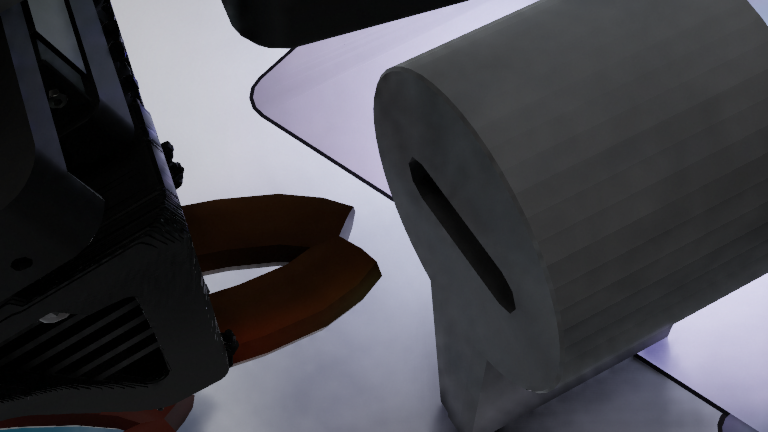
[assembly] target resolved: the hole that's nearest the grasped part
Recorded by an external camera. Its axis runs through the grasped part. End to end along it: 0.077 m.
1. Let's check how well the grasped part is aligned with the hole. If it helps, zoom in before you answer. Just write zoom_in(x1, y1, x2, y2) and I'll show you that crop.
zoom_in(100, 2, 530, 432)
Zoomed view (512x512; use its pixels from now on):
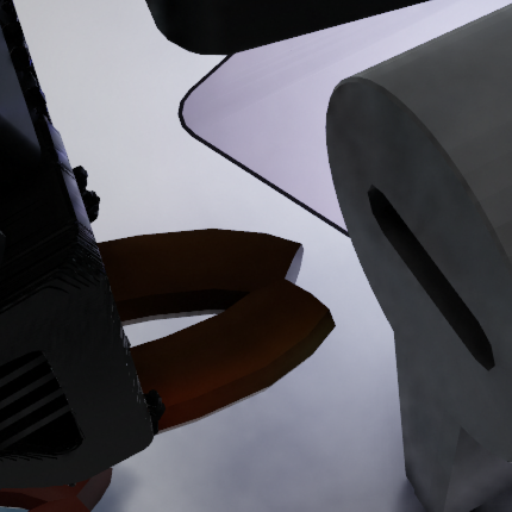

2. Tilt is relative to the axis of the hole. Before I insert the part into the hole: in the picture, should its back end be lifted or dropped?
Dropped

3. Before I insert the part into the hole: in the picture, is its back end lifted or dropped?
Lifted

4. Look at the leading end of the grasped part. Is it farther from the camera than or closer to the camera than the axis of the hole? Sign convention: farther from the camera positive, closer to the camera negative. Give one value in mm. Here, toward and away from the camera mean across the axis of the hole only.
16.1

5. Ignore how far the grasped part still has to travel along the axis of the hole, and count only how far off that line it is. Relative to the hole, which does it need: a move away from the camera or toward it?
toward
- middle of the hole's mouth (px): (428, 275)
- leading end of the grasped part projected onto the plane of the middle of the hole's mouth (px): (385, 255)
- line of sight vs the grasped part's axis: 77 degrees
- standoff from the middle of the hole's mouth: 12.4 mm
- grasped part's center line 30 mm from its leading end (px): (140, 332)
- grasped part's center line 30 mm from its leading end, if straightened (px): (154, 368)

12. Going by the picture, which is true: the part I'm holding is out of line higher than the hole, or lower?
higher

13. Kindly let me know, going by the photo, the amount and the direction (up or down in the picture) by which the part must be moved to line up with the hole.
Down, 6.0 mm
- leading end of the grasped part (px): (319, 287)
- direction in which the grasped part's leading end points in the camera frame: [0.94, -0.23, 0.24]
